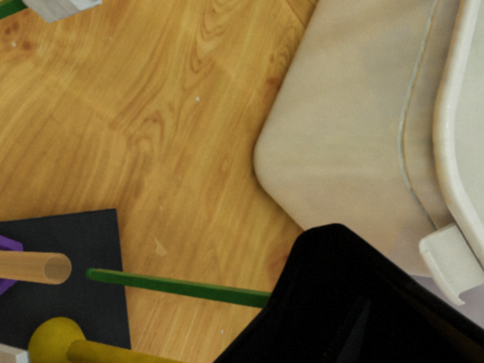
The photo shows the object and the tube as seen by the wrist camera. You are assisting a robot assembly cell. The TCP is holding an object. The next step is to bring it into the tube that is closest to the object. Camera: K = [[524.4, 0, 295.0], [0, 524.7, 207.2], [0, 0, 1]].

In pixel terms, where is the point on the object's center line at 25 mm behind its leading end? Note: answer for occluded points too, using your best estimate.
(122, 278)

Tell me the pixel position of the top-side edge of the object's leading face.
(89, 267)

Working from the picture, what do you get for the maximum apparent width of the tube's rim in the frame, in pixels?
27

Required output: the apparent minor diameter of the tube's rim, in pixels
25

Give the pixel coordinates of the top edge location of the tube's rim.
(59, 255)

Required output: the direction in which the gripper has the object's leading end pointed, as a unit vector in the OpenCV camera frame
[-0.76, 0.00, 0.65]

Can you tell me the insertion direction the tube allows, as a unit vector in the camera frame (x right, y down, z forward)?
[-0.80, 0.03, 0.60]

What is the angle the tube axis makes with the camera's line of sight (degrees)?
29

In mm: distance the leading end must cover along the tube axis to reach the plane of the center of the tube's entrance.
7 mm

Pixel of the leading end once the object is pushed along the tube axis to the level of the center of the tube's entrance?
(79, 272)

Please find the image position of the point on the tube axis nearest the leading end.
(66, 269)

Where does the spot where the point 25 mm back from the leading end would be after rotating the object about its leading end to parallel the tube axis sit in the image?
(125, 276)

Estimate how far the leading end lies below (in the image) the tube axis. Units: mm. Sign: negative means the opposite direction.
1

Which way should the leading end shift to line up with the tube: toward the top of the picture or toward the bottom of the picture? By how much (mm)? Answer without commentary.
1 mm up

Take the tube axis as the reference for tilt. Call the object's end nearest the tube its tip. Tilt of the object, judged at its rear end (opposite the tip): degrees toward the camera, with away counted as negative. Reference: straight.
3°

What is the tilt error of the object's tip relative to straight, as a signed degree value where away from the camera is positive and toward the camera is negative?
+3°

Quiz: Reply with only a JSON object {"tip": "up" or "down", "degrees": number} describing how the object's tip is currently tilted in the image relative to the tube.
{"tip": "up", "degrees": 2}

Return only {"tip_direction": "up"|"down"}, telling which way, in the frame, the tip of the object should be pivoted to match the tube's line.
{"tip_direction": "down"}

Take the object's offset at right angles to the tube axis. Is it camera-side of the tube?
No.

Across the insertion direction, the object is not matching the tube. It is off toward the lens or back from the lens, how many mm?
Back from the lens, 10 mm.
